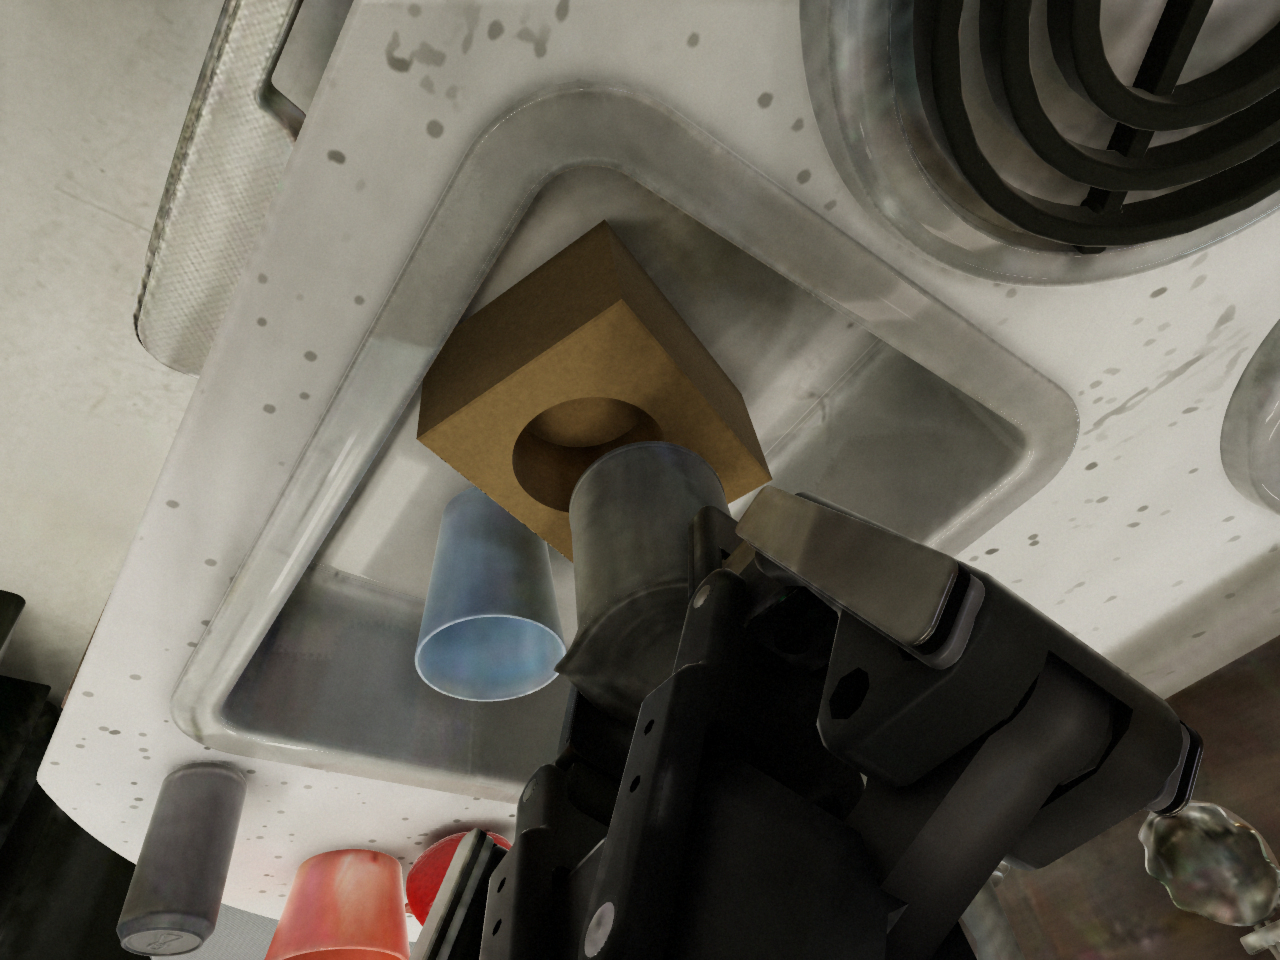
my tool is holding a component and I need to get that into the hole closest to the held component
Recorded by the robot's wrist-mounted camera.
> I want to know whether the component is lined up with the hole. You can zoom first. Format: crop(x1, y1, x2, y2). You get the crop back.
crop(420, 290, 890, 760)
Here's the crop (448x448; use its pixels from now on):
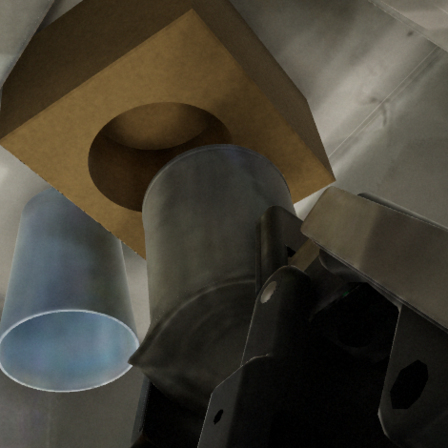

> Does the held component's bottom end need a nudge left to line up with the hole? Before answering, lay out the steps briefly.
Leading end at [216, 210], hole at [162, 161]
Gap along the axis ≈ 23.0 mm
Pushed straight in, it lands at [207, 157]
Its miss has a component of 44.3 px right
Scale that way ≈ 3.22 px/mm
Offset = 44.3 / 3.22 = 13.8 mm
Final answer: yes

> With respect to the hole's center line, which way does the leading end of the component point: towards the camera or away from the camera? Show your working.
If it were straight, the component would be seen about 46° from end-on
It's seen about 32° from end-on
Its back end leans 46 - 32 = 14° towards the camera, so its leading end points away from the camera
Final answer: away

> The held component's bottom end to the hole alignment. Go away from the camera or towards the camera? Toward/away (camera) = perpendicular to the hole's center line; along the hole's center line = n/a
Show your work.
Leading end at [216, 210], hole at [162, 161]
Gap along the axis ≈ 23.0 mm
Pushed straight in, it lands at [207, 157]
Its miss has a component of 3.6 px away from the camera
Scale that way ≈ 2.39 px/mm
Offset = 3.6 / 2.39 = 1.5 mm
Final answer: towards

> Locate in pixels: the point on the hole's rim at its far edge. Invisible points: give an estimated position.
[172, 212]

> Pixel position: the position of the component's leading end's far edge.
[225, 269]

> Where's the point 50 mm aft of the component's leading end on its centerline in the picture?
[239, 322]

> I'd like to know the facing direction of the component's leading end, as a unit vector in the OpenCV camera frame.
[-0.10, -0.49, 0.86]

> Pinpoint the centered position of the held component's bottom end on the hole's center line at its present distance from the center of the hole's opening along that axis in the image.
[169, 214]

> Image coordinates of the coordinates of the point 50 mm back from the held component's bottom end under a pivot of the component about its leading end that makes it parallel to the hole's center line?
[244, 355]
